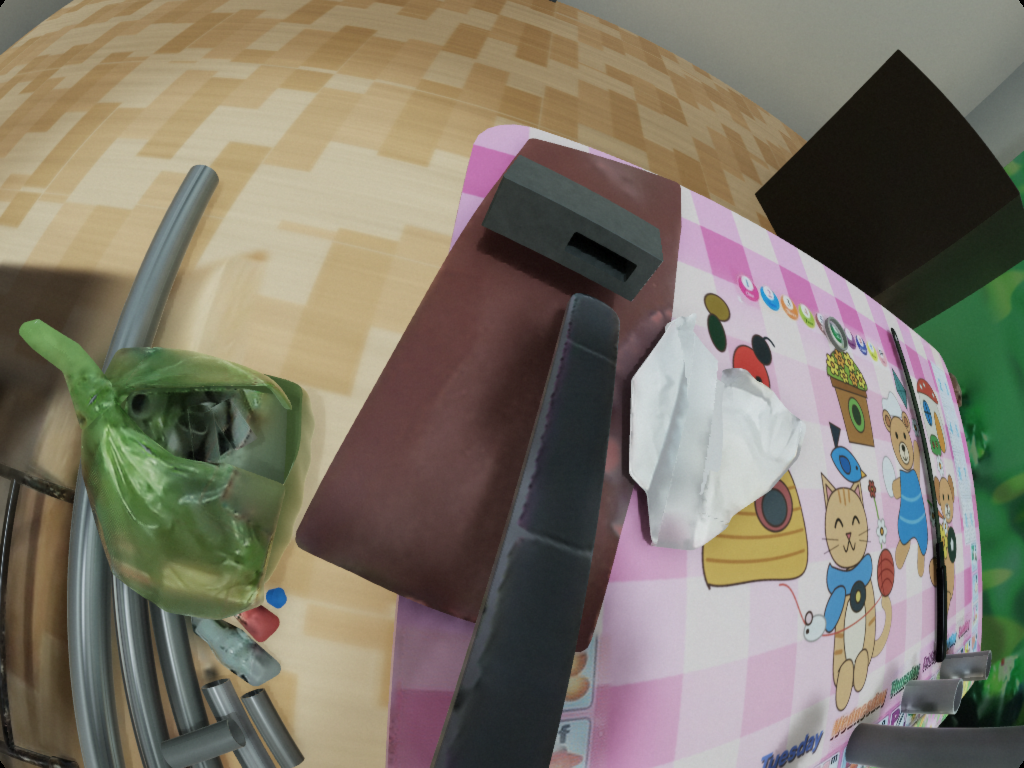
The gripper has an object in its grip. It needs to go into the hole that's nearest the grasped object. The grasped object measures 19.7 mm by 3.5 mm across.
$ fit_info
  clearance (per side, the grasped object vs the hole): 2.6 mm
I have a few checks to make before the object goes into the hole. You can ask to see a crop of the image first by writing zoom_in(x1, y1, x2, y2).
zoom_in(460, 180, 740, 460)
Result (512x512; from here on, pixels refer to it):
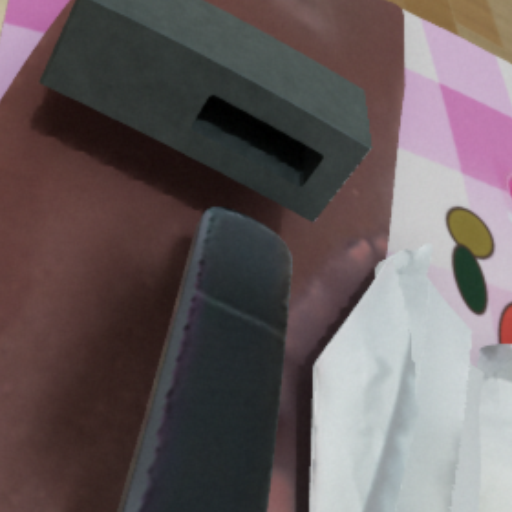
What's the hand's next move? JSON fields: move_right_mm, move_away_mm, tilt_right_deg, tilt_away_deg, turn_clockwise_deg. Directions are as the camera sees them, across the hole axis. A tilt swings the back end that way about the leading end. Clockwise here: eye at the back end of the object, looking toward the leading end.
{"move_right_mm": -0.1, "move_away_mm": -16.6, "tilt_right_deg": 1, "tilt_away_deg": 4, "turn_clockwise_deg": 2}
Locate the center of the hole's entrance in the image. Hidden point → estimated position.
(257, 141)
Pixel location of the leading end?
(248, 223)
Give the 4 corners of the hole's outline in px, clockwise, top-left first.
(210, 93), (325, 156), (301, 188), (189, 128)
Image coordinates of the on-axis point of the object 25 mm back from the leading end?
(236, 295)
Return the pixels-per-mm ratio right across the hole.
5.2
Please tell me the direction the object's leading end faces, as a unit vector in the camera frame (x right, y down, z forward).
[0.24, -0.65, 0.72]
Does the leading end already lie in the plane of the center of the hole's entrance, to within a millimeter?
No
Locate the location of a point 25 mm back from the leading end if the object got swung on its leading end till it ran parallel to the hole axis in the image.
(238, 304)
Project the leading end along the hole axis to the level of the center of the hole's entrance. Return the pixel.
(250, 212)
